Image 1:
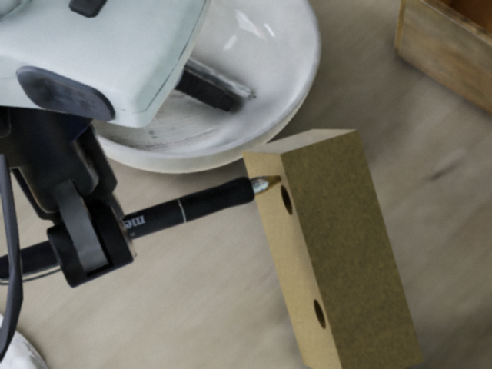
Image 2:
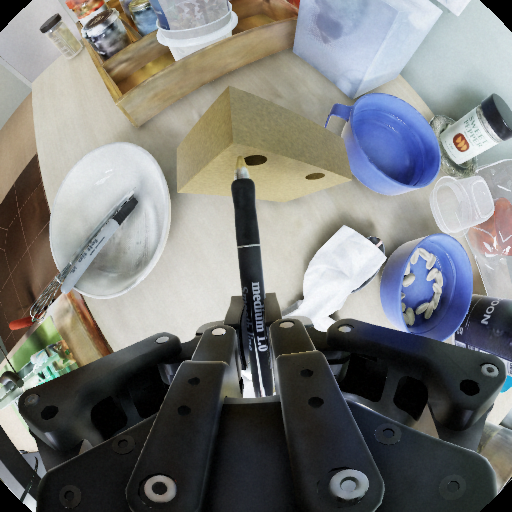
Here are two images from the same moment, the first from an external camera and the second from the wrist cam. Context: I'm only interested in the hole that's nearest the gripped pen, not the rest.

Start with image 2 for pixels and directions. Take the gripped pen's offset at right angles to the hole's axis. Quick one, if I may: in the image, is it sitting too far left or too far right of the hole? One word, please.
left
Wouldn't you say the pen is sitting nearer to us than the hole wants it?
Yes
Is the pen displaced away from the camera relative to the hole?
No
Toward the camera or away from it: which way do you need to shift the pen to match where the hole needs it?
Away
